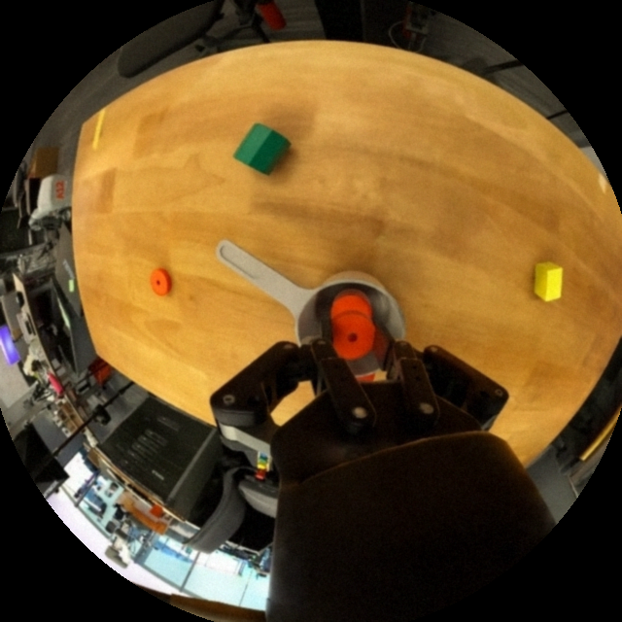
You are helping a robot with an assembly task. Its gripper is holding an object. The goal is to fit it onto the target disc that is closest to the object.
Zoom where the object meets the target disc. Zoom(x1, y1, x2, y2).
zoom(290, 270, 390, 370)
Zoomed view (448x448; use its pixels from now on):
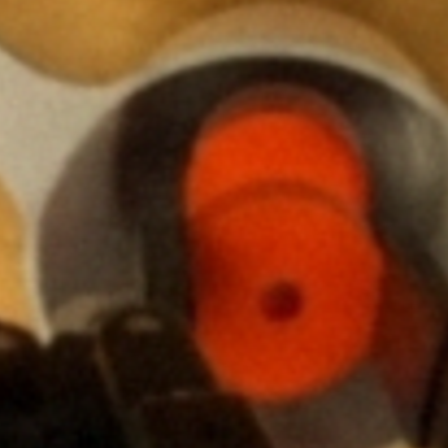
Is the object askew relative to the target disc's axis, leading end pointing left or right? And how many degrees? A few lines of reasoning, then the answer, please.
Leading end at [271, 277]
10 mm back along its center line: [279, 305]
If it were straight, that would be at [268, 306]
The difference has a component of 10.7 px right
At about 6.1 px/mm, that's 10.7 / 6.1 = 1.8 mm
Its back end leans asin(1.8 / 10) = 10° that way, so its leading end points left
=> Left, 10 degrees
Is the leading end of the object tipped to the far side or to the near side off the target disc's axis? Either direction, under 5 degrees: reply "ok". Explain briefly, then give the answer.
Leading end at [271, 277]
10 mm back along its center line: [279, 305]
If it were straight, that would be at [268, 306]
The difference has a component of 1.7 px to the near side
At about 5.33 px/mm, that's 1.7 / 5.33 = 0.3 mm
Its back end leans asin(0.3 / 10) = 2° that way, so its leading end points to the far side
=> ok
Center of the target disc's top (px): [276, 198]
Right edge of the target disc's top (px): [368, 206]
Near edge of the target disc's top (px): [283, 110]
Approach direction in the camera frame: [0.20, -0.38, 0.90]
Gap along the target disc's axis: 34.1 mm
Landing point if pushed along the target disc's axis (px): [278, 199]
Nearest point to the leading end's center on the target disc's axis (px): [269, 277]
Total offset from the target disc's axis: 0.4 mm
